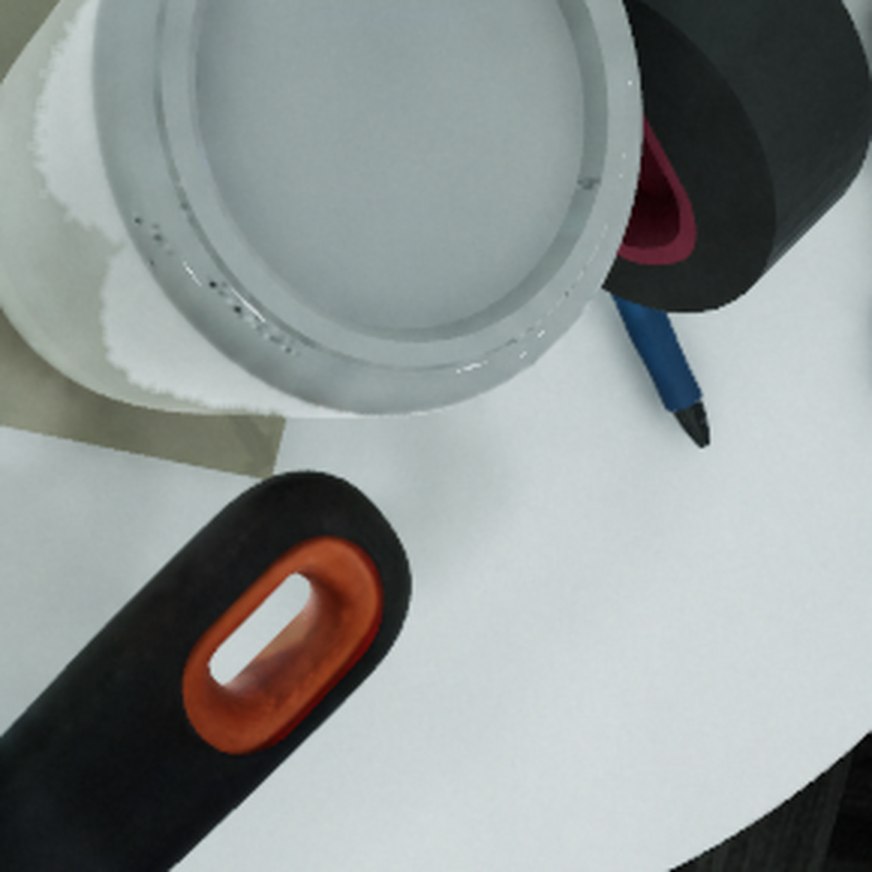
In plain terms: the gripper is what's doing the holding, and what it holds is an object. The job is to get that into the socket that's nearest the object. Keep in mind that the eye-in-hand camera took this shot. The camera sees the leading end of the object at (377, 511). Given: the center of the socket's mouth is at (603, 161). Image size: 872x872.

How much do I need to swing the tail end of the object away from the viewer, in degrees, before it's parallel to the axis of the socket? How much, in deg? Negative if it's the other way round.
-4

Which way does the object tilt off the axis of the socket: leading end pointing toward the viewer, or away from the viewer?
toward
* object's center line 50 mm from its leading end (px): (155, 716)
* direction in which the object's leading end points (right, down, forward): [0.73, -0.66, 0.17]
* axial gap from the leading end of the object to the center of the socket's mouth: 78.9 mm
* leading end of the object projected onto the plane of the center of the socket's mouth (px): (672, 232)
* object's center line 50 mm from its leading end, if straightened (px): (157, 719)
